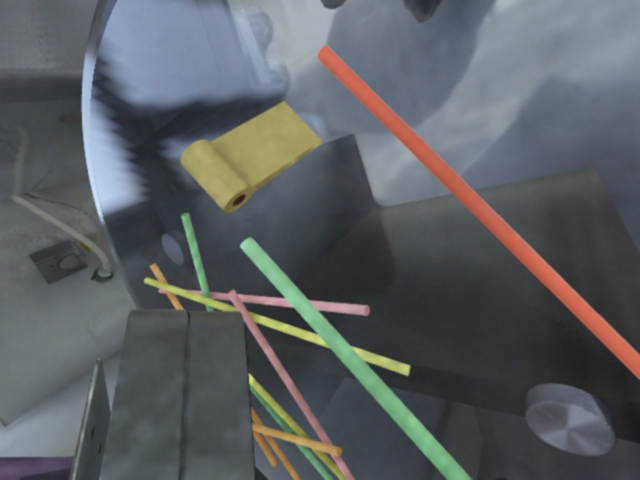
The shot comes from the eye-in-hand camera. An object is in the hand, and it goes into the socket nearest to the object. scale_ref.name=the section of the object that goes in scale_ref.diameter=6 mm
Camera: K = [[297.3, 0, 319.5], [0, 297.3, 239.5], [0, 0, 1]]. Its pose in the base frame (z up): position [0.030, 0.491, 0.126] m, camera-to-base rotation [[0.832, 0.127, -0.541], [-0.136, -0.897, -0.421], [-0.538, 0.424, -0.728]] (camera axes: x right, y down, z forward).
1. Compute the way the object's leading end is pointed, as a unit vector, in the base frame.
[-0.77, 0.63, -0.08]

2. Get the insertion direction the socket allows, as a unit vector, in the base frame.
[-0.70, 0.71, 0.00]

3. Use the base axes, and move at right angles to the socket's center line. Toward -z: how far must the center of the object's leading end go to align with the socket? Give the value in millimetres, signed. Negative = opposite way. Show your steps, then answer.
Move to the right ≈ 9.5 mm, along [0.44, 0.43, -0.78]
Move further from the camera ≈ 1.6 mm, along [-0.56, -0.55, -0.62]
z: 9.5 × -0.78 + 1.6 × -0.62 = -8.4 mm
=> +8.4

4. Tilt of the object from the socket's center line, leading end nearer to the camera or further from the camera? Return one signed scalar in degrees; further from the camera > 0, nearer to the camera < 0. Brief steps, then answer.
If it were straight, the object would be seen about 77° from end-on
It's seen about 69° from end-on
Its tail end leans 77 - 69 = 8° nearer to the camera, so its leading end points further from the camera
=> +8

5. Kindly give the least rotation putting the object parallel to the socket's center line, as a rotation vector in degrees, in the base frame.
[3, 3, -6]

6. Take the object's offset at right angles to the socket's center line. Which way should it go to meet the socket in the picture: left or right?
Right

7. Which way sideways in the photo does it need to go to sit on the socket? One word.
right

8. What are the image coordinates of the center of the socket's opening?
(239, 200)

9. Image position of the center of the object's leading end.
(246, 242)

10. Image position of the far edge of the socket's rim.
(240, 202)

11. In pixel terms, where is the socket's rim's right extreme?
(245, 195)

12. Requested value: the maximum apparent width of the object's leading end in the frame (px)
15 px

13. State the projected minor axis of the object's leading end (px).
5 px

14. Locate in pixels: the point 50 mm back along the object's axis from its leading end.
(331, 337)

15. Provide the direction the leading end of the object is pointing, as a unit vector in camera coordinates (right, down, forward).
[-0.68, -0.70, 0.21]

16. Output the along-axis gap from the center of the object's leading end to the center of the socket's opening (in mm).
15.9 mm

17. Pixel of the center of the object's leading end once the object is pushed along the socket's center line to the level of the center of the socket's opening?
(220, 214)
